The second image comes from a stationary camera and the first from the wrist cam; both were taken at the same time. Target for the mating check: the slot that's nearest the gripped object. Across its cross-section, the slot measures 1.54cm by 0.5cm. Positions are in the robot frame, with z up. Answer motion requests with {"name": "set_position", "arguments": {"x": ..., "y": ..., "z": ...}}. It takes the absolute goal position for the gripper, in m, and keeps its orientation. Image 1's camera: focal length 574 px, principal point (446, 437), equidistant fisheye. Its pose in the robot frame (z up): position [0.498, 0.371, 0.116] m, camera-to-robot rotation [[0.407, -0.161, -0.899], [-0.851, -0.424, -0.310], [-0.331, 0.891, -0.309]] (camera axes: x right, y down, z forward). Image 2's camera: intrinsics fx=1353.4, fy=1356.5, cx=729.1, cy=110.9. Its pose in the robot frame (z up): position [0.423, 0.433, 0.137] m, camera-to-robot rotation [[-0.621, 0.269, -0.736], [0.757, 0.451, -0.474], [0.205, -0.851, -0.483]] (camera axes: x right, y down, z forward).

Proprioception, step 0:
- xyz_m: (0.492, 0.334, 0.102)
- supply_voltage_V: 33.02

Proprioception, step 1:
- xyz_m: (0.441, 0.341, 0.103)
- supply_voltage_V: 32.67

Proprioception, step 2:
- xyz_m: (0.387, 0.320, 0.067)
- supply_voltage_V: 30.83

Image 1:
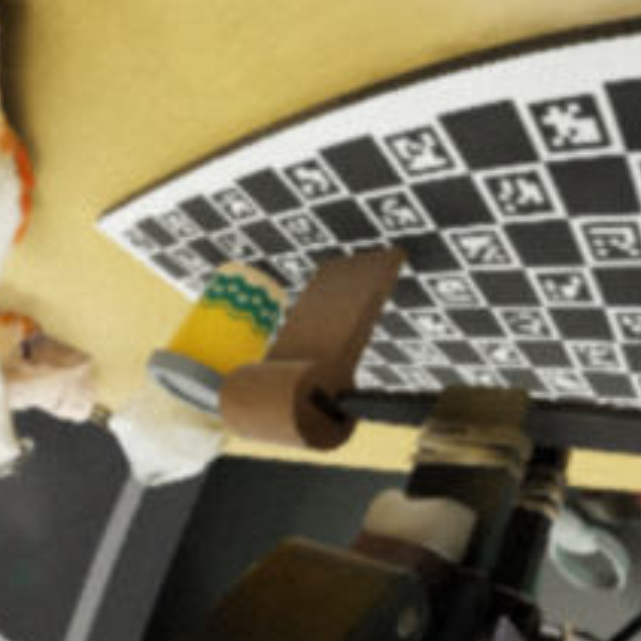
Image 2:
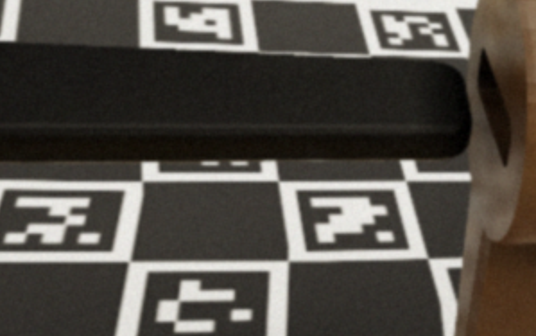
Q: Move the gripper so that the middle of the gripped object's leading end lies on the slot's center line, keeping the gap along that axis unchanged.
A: {"name": "set_position", "arguments": {"x": 0.389, "y": 0.323, "z": 0.070}}
